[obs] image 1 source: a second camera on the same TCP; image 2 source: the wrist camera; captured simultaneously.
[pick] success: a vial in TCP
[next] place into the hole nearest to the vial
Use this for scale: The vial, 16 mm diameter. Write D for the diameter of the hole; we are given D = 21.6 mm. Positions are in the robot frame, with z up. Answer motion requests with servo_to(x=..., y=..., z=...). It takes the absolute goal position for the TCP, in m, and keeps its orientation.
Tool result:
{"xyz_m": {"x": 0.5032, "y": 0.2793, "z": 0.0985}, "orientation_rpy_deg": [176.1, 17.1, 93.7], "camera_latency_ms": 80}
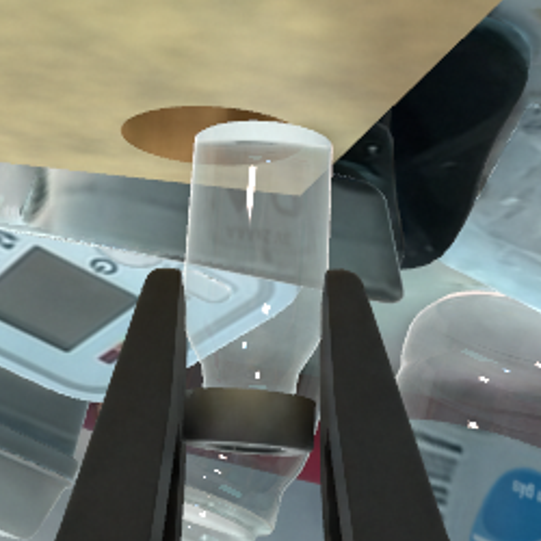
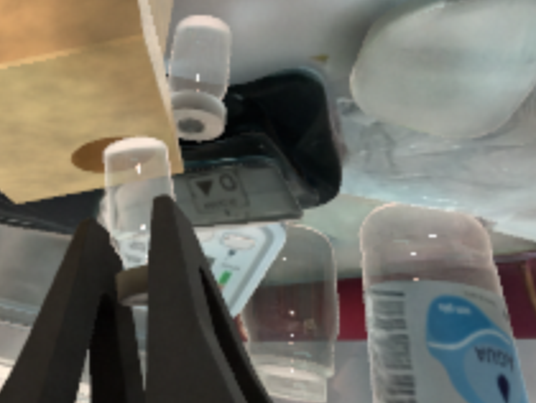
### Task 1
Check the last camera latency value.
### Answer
80 ms

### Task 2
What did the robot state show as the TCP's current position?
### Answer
{"x": 0.5032, "y": 0.2793, "z": 0.0985}
